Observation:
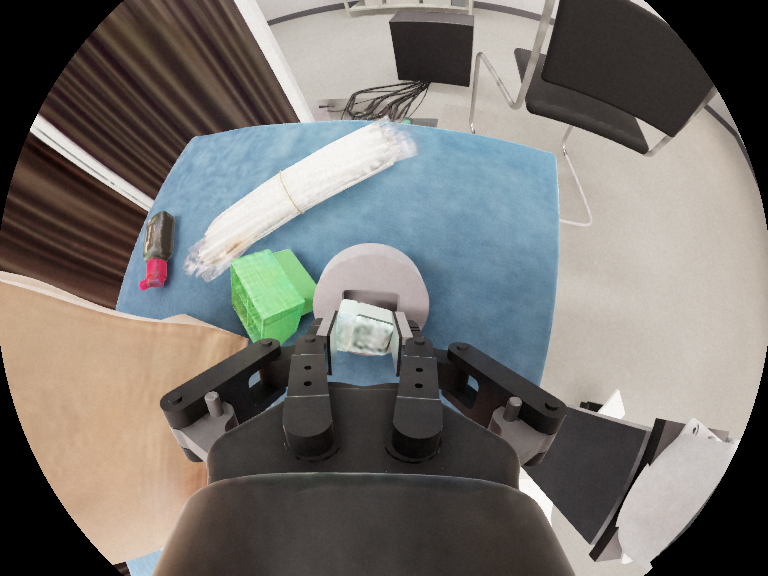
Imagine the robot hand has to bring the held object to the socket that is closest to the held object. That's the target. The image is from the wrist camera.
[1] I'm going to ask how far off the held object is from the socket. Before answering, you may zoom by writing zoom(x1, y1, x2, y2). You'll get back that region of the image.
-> zoom(270, 250, 420, 400)
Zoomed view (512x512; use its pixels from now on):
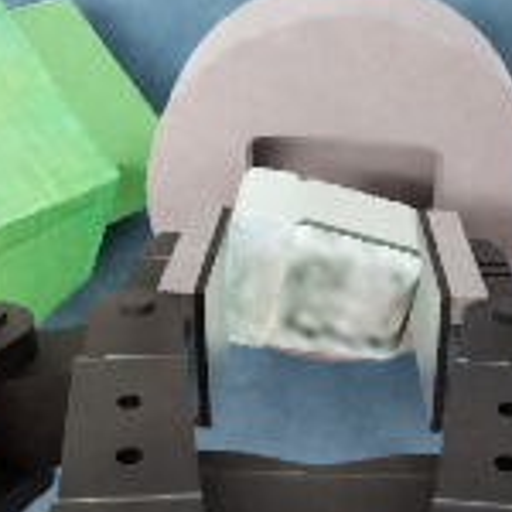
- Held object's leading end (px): [321, 240]
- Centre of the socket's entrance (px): [345, 206]
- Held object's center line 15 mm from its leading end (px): [319, 282]
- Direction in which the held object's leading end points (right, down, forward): [-0.05, -0.36, 0.93]
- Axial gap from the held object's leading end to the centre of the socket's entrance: 12.5 mm
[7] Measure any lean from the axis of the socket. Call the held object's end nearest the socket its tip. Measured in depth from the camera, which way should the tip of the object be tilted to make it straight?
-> Toward the camera
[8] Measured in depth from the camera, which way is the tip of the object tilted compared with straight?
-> Away from the camera
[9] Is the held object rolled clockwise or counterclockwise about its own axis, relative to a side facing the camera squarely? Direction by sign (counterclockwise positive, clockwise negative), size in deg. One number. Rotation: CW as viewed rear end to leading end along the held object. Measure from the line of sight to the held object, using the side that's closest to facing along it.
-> -10.6
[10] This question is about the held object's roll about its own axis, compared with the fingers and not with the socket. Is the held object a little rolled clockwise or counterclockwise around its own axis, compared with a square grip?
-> Clockwise
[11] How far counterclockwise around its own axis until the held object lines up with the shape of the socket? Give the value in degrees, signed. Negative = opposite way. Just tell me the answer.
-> 12.0
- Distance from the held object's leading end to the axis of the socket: 4.4 mm
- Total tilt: 3.9°
